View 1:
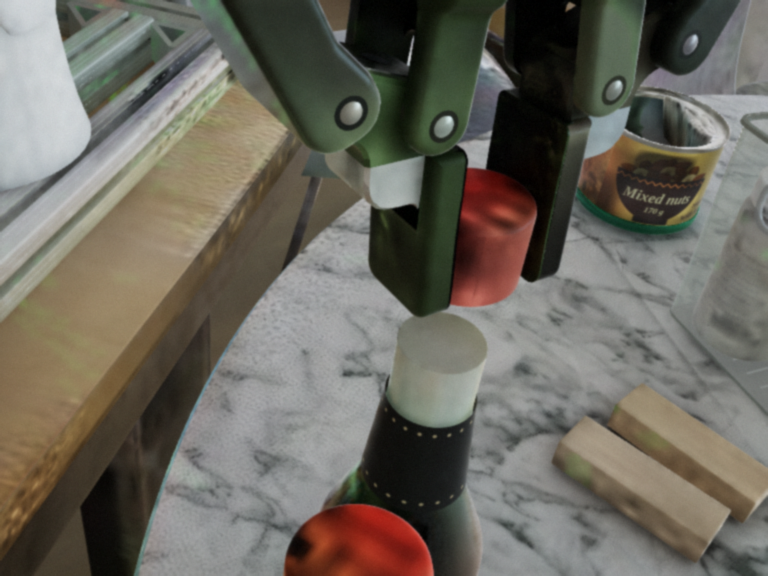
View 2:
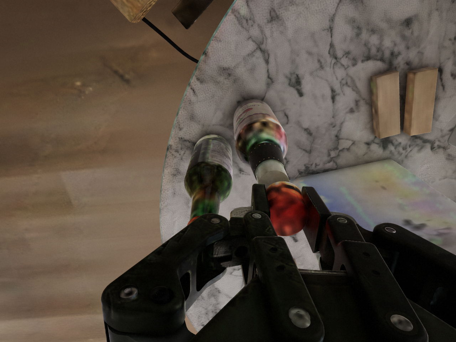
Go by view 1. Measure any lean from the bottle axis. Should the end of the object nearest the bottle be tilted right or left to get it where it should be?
left

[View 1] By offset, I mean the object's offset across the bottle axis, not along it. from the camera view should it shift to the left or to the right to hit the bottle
to the left

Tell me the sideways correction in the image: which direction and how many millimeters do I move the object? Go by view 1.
Left, 1 mm

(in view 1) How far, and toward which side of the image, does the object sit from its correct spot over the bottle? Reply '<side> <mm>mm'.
right 1mm

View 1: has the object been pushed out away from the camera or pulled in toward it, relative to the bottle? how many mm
pushed out away from the camera, 2 mm

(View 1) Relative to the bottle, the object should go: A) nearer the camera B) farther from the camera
A

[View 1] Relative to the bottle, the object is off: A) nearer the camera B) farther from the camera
B
